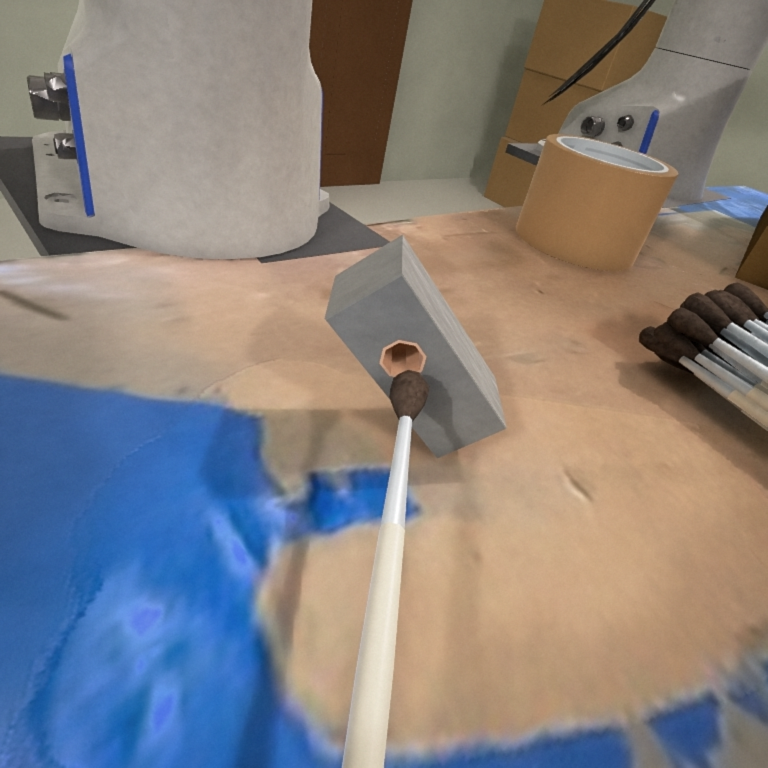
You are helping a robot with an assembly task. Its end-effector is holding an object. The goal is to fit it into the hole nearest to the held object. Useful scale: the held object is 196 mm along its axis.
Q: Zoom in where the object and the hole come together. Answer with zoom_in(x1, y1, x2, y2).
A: zoom_in(340, 300, 520, 480)
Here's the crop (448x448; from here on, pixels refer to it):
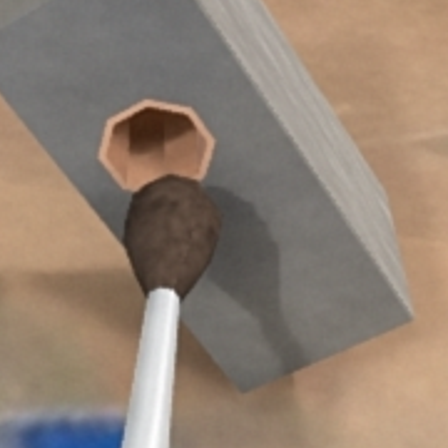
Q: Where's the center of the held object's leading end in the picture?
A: [176, 194]
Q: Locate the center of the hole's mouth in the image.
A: [156, 149]
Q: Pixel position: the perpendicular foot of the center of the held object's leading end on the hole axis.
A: [156, 182]
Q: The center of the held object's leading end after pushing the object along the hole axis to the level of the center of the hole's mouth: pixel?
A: [176, 160]
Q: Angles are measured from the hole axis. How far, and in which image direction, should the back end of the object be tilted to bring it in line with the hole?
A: 5° to the right
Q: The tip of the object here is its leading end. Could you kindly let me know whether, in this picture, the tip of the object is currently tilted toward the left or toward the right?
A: The tip is tilted toward the right.
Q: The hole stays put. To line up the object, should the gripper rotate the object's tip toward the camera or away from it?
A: Rotate the tip 3° away from the camera.
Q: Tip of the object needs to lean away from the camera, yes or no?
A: Yes
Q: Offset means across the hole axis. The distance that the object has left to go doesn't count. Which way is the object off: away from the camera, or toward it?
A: away
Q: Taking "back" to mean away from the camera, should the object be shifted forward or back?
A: forward
